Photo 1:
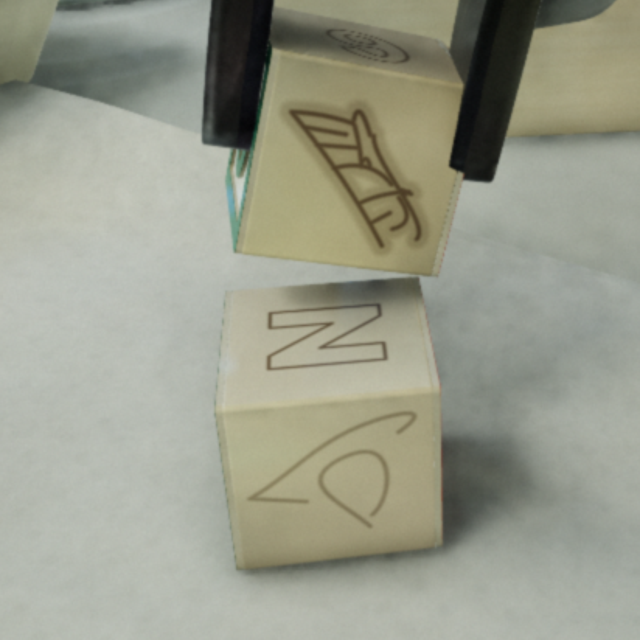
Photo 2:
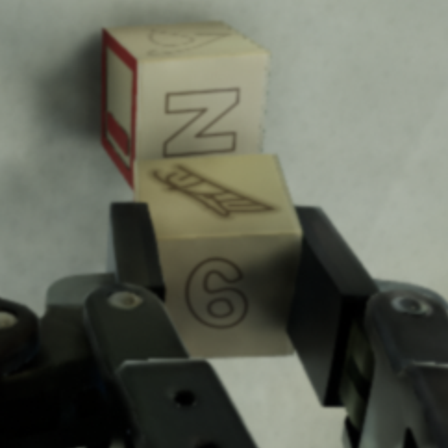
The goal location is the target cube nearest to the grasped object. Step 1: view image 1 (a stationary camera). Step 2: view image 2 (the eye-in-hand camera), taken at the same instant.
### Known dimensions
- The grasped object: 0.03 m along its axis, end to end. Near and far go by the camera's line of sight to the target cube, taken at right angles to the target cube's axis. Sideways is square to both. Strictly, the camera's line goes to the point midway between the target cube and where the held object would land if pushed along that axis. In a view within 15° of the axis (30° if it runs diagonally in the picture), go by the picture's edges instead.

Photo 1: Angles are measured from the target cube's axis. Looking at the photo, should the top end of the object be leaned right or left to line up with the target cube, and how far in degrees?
Left, 15°

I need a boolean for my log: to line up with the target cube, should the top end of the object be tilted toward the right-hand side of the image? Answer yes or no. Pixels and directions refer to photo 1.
no

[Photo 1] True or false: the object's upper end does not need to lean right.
true

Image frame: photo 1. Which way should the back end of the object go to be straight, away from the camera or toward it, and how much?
Toward the camera, 6 degrees.

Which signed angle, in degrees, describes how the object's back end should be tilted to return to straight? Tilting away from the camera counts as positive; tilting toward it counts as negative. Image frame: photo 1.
-6°

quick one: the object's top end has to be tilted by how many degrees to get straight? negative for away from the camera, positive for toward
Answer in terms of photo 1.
+6°

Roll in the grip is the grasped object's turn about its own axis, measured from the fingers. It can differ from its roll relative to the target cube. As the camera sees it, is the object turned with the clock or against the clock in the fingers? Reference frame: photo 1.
against

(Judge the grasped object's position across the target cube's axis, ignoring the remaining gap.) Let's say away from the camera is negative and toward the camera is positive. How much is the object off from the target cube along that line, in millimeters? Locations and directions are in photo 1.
-18.5 mm

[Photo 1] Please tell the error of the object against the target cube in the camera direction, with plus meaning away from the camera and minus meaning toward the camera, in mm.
+18.5 mm

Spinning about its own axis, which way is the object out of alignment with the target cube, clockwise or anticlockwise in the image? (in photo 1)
It's out anticlockwise.

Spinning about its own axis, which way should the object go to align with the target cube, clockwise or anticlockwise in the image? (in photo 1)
It should go clockwise.

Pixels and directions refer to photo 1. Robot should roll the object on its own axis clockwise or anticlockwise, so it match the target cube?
clockwise

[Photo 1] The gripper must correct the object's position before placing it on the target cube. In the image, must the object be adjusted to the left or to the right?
To the left

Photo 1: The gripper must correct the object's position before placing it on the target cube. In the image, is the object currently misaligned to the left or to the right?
To the right

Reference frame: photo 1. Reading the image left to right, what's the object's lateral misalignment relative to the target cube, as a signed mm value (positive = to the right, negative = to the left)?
+1.1 mm
